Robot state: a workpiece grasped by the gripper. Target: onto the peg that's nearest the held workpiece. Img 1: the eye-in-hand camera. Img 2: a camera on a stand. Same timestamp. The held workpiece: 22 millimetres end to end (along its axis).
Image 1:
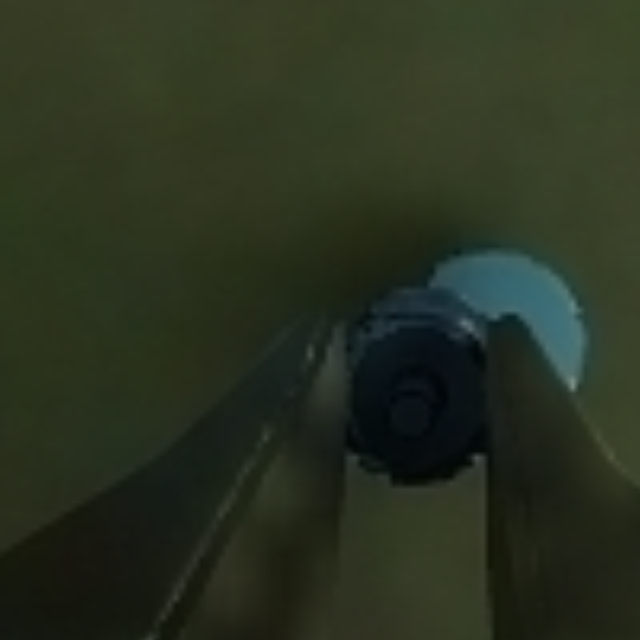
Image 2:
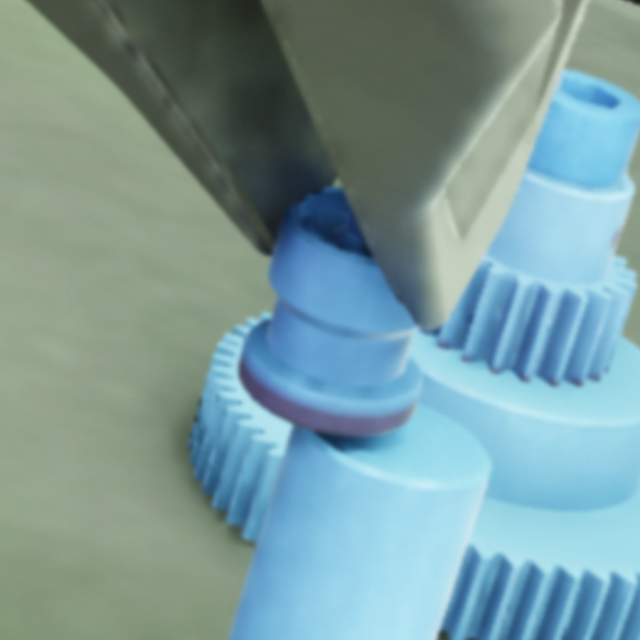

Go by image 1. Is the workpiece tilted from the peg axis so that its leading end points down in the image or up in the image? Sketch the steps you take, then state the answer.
Leading end at (422, 370)
20 mm back along its center line: (412, 410)
If it were straight, that would be at (416, 389)
The difference has a component of 21.5 px down in the image
At about 13.95 px/mm, that's 21.5 / 13.95 = 1.5 mm
Its back end leans asin(1.5 / 20) = 4° that way, so its leading end points up in the image
Answer: up
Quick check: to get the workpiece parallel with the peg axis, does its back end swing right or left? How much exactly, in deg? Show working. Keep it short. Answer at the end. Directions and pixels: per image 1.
Leading end at (422, 370)
20 mm back along its center line: (412, 410)
If it were straight, that would be at (416, 389)
The difference has a component of 4.3 px left
At about 13.56 px/mm, that's 4.3 / 13.56 = 0.3 mm
Its back end leans asin(0.3 / 20) = 1° that way, so its leading end points right
Answer: 1° right
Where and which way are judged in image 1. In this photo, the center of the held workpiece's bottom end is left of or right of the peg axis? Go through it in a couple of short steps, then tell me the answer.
Leading end at (422, 370), peg at (491, 343)
Gap along the axis ≈ 1.5 mm
Pushed straight on, it lands at (423, 369)
Its miss has a component of 68.6 px left
Scale that way ≈ 11.71 px/mm
Offset = 68.6 / 11.71 = 5.9 mm
Answer: left
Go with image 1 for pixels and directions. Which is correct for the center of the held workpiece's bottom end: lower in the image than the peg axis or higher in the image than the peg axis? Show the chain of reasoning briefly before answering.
Leading end at (422, 370), peg at (491, 343)
Gap along the axis ≈ 1.5 mm
Pushed straight on, it lands at (423, 369)
Its miss has a component of 26.0 px down in the image
Scale that way ≈ 11.99 px/mm
Offset = 26.0 / 11.99 = 2.2 mm
Answer: lower
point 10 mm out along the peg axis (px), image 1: (493, 350)
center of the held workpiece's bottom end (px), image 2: (325, 393)
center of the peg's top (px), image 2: (395, 434)
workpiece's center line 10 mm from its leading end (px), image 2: (353, 281)
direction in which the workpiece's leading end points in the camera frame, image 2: [-0.21, 0.88, 0.43]
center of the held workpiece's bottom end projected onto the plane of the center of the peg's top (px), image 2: (320, 410)
